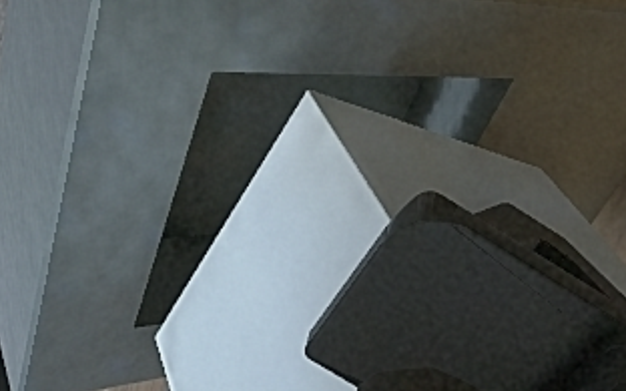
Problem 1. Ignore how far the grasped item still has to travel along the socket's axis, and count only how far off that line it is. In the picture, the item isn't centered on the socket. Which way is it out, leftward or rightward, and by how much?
Rightward, 1.0 mm
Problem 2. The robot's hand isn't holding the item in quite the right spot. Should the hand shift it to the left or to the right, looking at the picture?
It should shift it to the left.
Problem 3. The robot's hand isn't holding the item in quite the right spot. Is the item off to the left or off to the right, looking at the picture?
It's off to the right.
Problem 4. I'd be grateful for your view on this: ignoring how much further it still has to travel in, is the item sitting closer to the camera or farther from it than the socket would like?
farther
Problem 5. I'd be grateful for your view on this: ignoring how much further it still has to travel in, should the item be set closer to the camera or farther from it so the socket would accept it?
closer
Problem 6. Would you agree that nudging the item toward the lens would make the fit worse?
No
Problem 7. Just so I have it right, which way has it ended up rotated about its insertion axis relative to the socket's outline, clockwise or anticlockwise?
Clockwise
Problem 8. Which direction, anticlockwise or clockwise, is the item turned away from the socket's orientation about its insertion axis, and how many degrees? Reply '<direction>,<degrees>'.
clockwise,14
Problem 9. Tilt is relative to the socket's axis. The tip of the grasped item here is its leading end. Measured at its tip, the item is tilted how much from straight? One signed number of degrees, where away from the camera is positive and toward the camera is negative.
+7°
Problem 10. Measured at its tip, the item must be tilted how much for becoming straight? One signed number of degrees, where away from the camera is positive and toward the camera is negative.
-7°
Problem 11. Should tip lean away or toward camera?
toward
